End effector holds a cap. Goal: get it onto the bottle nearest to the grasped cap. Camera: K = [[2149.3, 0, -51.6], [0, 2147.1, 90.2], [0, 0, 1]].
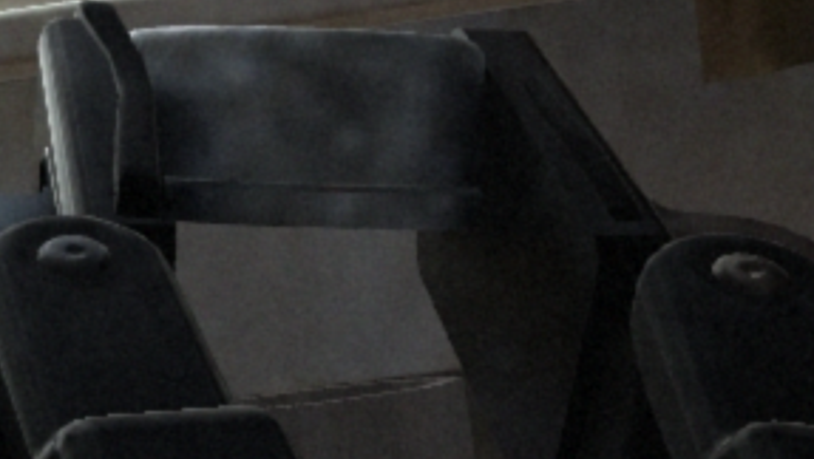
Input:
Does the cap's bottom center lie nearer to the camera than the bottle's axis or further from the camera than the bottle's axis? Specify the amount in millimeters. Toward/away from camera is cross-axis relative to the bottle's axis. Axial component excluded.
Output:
Unclear from this view: probably between 11.0 mm nearer and 6.0 mm further. I'd look again from closer, or from another side.
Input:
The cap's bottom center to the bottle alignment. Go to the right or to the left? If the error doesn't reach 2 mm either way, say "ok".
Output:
ok
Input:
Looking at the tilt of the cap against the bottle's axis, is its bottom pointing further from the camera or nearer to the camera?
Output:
further
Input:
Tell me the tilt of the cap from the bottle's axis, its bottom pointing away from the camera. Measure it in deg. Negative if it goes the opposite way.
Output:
3.7
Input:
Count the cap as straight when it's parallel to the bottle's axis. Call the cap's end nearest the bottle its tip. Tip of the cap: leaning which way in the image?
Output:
Left
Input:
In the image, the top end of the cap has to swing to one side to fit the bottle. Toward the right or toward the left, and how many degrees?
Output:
Toward the left, 9.7°
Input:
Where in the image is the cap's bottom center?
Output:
(290, 219)
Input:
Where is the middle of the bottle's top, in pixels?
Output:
(309, 395)
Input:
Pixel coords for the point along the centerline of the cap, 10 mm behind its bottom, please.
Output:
(294, 89)
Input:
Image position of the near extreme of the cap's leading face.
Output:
(290, 227)
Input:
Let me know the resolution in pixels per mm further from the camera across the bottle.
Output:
0.7
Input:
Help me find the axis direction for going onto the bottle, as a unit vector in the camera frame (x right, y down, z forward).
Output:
[0.12, 0.99, -0.11]
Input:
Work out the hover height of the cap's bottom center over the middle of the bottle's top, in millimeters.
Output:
13.5 mm
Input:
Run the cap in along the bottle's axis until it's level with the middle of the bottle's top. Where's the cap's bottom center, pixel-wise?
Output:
(316, 396)
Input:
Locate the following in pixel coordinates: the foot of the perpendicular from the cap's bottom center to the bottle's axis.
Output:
(285, 221)
